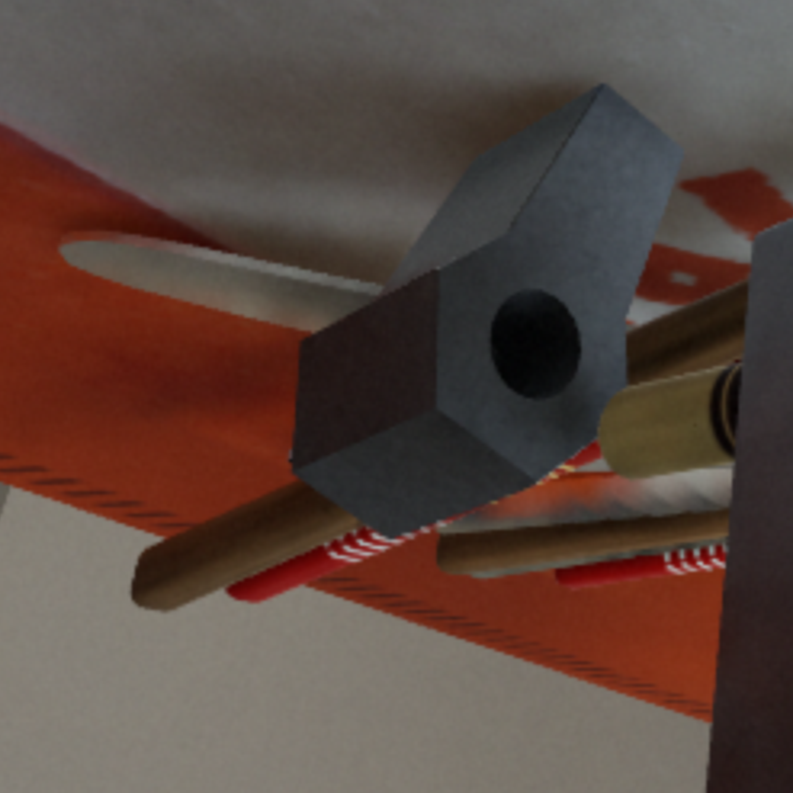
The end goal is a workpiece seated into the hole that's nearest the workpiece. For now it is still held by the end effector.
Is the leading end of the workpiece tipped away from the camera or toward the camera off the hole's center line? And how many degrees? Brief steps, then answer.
Leading end at [625, 434]
10 mm back along its center line: [717, 416]
If it were straight, that would be at [708, 402]
The difference has a component of 4.8 px away from the camera
At about 10.58 px/mm, that's 4.8 / 10.58 = 0.5 mm
Its tail end leans asin(0.5 / 10) = 3° that way, so its leading end points toward the camera
=> 3 deg toward

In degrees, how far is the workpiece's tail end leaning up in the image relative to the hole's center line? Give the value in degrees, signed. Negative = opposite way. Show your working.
Leading end at [625, 434]
10 mm back along its center line: [717, 416]
If it were straight, that would be at [708, 402]
The difference has a component of 16.3 px down in the image
At about 14.34 px/mm, that's 16.3 / 14.34 = 1.1 mm
Its tail end leans asin(1.1 / 10) = 6° that way, so its leading end points up in the image
=> -6

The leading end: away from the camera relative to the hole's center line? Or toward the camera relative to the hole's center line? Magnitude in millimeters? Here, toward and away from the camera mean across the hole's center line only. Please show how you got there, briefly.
Leading end at [625, 434], hole at [536, 343]
Gap along the axis ≈ 4.5 mm
Pushed straight in, it lands at [590, 448]
Its miss has a component of 21.4 px away from the camera
Scale that way ≈ 10.74 px/mm
Offset = 21.4 / 10.74 = 2.0 mm
=> 2.0 mm away

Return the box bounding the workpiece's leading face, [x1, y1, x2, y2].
[592, 388, 658, 482]

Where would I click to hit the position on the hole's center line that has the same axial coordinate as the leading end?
[569, 328]
